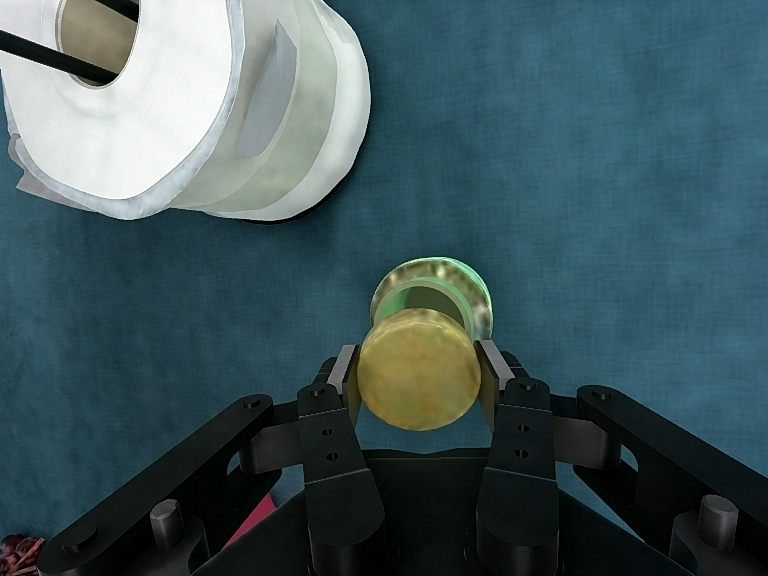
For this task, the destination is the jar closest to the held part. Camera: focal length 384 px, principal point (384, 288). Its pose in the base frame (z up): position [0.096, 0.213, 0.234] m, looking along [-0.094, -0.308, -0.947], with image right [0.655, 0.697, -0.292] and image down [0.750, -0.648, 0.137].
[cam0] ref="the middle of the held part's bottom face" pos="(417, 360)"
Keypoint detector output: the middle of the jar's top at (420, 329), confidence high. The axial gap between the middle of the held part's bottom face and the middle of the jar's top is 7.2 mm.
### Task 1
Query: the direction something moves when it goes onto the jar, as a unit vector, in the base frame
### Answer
[0.00, 0.00, -1.00]

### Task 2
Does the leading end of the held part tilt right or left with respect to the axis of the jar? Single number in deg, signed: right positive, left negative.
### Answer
-13

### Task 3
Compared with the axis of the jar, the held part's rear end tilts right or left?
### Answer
right

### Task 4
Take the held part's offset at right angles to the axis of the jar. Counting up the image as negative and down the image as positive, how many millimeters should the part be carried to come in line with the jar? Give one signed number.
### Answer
-11.5 mm

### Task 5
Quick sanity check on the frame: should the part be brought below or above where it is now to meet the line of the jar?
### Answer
Above

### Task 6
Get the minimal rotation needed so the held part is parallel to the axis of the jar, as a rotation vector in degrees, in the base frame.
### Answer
[2, -17, 0]

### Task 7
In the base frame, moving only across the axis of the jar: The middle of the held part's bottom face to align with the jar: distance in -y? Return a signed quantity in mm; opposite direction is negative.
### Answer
-7.8

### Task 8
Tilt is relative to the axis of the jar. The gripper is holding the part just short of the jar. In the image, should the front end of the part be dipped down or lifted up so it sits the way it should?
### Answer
down

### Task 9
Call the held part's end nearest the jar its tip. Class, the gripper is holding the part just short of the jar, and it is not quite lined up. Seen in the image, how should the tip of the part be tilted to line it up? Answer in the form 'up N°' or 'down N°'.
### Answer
down 11°

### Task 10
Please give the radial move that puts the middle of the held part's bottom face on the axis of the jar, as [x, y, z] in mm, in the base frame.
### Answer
[-8.5, 7.8, 0.0]

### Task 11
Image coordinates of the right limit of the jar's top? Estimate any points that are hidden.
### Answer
(471, 333)

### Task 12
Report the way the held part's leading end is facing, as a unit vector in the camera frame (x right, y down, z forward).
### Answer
[0.06, -0.33, 0.94]

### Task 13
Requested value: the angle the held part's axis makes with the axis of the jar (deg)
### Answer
18
